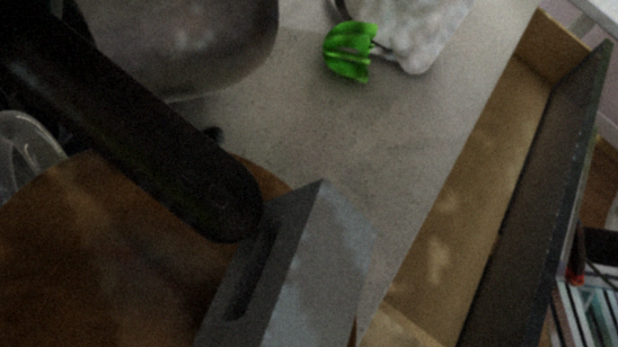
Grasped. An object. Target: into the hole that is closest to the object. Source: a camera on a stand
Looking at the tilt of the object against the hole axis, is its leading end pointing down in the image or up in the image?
Up

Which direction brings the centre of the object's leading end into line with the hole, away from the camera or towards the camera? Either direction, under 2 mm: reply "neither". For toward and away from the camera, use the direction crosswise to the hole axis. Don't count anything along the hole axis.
Towards

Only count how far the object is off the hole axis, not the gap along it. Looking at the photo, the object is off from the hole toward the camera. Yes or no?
No

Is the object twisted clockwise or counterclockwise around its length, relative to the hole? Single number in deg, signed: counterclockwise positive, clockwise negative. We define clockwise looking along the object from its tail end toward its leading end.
-0.3

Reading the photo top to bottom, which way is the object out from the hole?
Toward the top

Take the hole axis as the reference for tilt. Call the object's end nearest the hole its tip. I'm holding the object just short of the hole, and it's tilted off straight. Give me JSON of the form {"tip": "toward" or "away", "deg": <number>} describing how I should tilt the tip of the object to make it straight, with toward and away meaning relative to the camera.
{"tip": "away", "deg": 3.4}

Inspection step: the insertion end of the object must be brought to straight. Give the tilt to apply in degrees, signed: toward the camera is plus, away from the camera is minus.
-3.4°

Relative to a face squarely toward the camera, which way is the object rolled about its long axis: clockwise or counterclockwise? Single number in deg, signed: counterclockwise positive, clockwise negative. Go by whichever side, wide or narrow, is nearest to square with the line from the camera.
35.7

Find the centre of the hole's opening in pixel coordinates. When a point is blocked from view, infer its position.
[253, 268]

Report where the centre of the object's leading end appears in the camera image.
[257, 225]

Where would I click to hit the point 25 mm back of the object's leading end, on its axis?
[184, 167]

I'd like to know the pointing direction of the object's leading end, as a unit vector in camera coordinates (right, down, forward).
[0.67, 0.62, 0.42]

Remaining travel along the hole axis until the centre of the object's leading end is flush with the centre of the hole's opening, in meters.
0.001 m

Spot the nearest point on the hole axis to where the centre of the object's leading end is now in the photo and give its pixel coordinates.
[250, 266]

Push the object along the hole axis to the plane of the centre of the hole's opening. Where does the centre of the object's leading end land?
[259, 228]

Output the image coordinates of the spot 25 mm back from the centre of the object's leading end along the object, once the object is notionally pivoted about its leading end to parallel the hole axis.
[187, 166]

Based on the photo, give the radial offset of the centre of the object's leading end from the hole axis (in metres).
0.016
